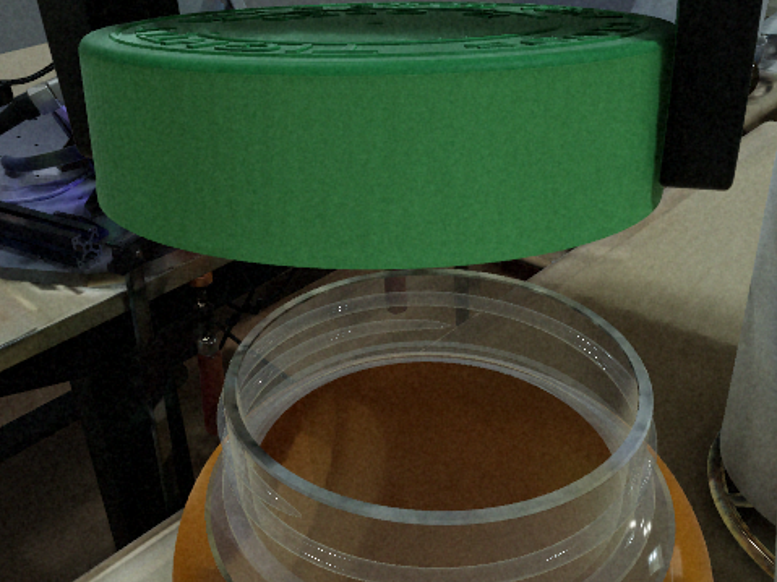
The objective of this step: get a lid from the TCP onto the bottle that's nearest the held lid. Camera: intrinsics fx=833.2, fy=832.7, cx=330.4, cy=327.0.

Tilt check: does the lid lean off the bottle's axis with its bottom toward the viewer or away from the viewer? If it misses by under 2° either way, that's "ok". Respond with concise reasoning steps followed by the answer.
Bottom at [375, 172]
10 mm back along its center line: [375, 93]
If it were straight, that would be at [372, 95]
The difference has a component of 3.3 px away from the viewer
At about 2.47 px/mm, that's 3.3 / 2.47 = 1.3 mm
Its top leans asin(1.3 / 10) = 7° that way, so its bottom points toward the viewer
Answer: Toward

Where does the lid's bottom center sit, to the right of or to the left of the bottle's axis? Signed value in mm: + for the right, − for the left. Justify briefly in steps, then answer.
Bottom at [375, 172], bottle at [431, 368]
Gap along the axis ≈ 30.0 mm
Pushed straight on, it lands at [381, 361]
Its miss has a component of 49.6 px to the left
Scale that way ≈ 6.78 px/mm
Offset = 49.6 / 6.78 = 7.3 mm
Answer: -7.3

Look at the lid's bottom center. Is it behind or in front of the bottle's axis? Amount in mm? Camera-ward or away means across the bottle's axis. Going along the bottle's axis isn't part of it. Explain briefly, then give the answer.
Bottom at [375, 172], bottle at [431, 368]
Gap along the axis ≈ 30.0 mm
Pushed straight on, it lands at [381, 361]
Its miss has a component of 7.6 px away from the viewer
Scale that way ≈ 3.9 px/mm
Offset = 7.6 / 3.9 = 1.9 mm
Answer: 1.9 mm behind

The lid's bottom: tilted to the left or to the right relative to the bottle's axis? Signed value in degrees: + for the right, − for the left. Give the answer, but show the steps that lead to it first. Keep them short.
Bottom at [375, 172]
10 mm back along its center line: [375, 93]
If it were straight, that would be at [372, 95]
The difference has a component of 2.3 px to the right
At about 8.06 px/mm, that's 2.3 / 8.06 = 0.3 mm
Its top leans asin(0.3 / 10) = 2° that way, so its bottom points to the left
Answer: -2
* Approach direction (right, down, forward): [0.06, 0.84, 0.54]
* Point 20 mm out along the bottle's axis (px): [431, 246]
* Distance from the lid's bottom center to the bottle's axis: 7.6 mm
